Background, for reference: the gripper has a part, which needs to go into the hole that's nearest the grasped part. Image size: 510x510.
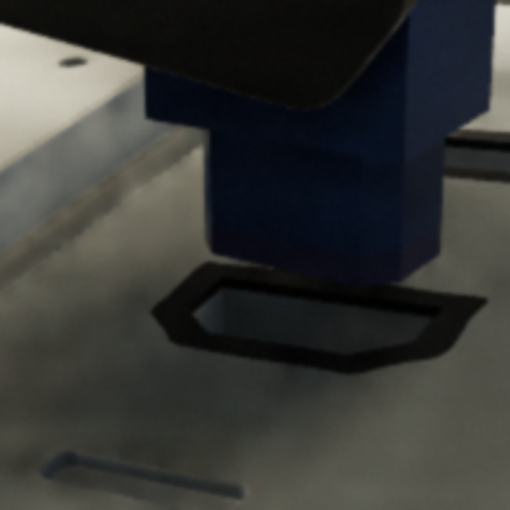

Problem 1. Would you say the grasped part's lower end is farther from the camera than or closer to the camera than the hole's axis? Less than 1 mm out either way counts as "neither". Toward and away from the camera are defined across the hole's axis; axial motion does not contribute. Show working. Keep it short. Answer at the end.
Leading end at (312, 251), hole at (303, 316)
Gap along the axis ≈ 6.4 mm
Pushed straight in, it lands at (313, 329)
Its miss has a component of 13.2 px closer to the camera
Scale that way ≈ 5.56 px/mm
Offset = 13.2 / 5.56 = 2.4 mm
Answer: Closer

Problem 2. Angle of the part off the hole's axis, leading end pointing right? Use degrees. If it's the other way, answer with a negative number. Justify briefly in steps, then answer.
Leading end at (312, 251)
10 mm back along its center line: (313, 121)
If it were straight, that would be at (310, 121)
The difference has a component of 2.8 px right
At about 14.42 px/mm, that's 2.8 / 14.42 = 0.2 mm
Its tail end leans asin(0.2 / 10) = 1° that way, so its leading end points left
Answer: -1

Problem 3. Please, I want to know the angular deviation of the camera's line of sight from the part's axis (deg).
67 degrees

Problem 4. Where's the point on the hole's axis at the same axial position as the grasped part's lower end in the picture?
(302, 239)
